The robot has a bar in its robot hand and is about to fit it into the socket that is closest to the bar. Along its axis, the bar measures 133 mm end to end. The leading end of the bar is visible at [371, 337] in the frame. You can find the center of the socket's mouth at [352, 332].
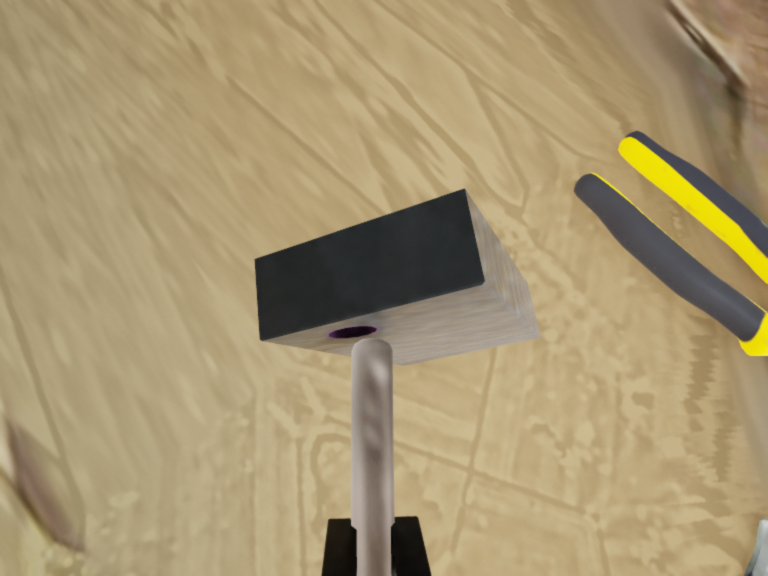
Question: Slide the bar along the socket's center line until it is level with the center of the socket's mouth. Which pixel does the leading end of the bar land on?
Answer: [370, 331]
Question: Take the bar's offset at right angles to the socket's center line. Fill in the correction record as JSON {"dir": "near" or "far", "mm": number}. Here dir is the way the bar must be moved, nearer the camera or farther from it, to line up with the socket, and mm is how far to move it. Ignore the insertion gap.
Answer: {"dir": "near", "mm": 2}
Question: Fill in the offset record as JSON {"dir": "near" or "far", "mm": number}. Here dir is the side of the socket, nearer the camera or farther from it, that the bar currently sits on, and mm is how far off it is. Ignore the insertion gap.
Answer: {"dir": "far", "mm": 2}
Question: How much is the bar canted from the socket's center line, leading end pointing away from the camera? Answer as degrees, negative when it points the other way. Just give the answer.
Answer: -6.7
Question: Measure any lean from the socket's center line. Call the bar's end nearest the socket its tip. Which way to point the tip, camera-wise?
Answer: Away from the camera.
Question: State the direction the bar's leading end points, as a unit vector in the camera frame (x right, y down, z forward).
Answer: [-0.02, -0.98, 0.19]
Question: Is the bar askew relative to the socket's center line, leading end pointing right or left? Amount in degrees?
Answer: right, 6.8 degrees
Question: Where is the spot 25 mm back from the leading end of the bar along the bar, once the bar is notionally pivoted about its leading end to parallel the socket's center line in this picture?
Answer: [383, 425]
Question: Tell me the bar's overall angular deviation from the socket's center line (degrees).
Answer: 9.5 degrees
